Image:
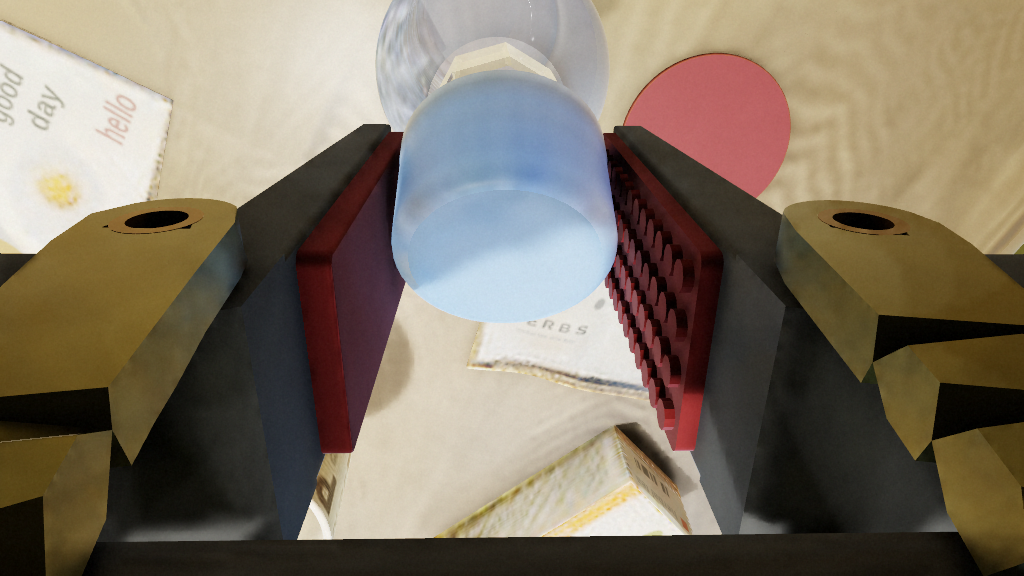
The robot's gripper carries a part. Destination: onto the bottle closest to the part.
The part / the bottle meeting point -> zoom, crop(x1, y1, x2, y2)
crop(360, 0, 720, 360)
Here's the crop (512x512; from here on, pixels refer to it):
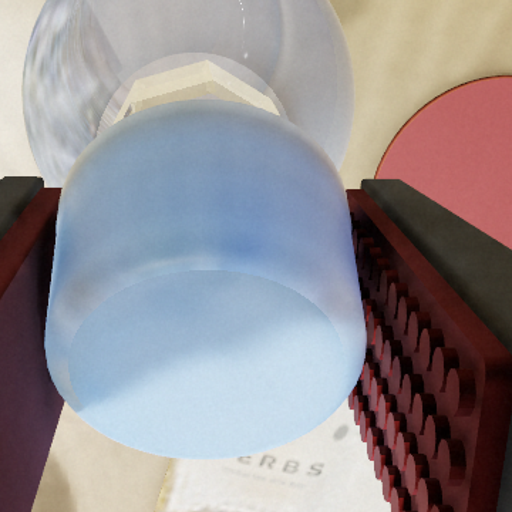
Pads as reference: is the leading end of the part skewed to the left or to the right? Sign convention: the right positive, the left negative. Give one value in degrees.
0
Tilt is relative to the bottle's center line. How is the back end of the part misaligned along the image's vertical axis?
Tilted down
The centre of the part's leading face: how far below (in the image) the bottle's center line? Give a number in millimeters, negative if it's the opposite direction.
0
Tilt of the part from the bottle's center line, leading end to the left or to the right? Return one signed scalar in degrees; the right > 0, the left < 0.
+1
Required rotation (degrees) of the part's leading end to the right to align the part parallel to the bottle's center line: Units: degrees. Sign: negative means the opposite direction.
-1
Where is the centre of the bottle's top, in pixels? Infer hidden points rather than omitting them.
x=198, y=190
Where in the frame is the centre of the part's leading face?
x=203, y=222
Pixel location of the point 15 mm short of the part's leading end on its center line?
x=205, y=317
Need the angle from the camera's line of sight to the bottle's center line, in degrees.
15°
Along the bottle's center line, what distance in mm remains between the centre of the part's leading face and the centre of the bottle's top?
Unclear when looking along the axis: roughly 12 to 25 mm. A side view would settle it.
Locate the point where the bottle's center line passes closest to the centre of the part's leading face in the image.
x=202, y=225
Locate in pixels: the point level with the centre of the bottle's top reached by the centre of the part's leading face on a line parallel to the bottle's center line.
x=199, y=188
